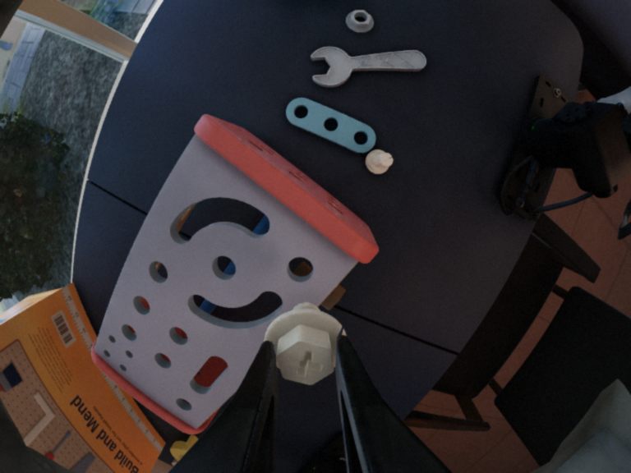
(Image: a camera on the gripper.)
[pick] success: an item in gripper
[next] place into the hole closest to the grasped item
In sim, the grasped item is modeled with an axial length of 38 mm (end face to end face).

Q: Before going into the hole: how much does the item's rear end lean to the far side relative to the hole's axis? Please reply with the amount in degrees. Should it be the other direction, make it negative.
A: +1

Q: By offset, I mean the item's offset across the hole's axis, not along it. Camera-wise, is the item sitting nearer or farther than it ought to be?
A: farther

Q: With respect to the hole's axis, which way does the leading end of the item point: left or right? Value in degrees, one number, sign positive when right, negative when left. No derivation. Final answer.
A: -4

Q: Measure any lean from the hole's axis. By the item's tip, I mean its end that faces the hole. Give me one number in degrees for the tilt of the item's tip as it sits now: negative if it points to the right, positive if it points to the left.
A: +4°

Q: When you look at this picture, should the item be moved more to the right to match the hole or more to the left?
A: left

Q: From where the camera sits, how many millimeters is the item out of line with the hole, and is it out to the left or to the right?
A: 7.3 mm, to the right
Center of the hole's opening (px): [300, 269]
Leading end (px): [305, 313]
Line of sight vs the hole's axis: 20°
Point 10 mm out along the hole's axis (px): [298, 276]
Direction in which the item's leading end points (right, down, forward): [-0.02, -0.25, 0.97]
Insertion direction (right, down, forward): [0.04, -0.22, 0.97]
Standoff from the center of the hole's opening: 35.0 mm
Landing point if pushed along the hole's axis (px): [309, 285]
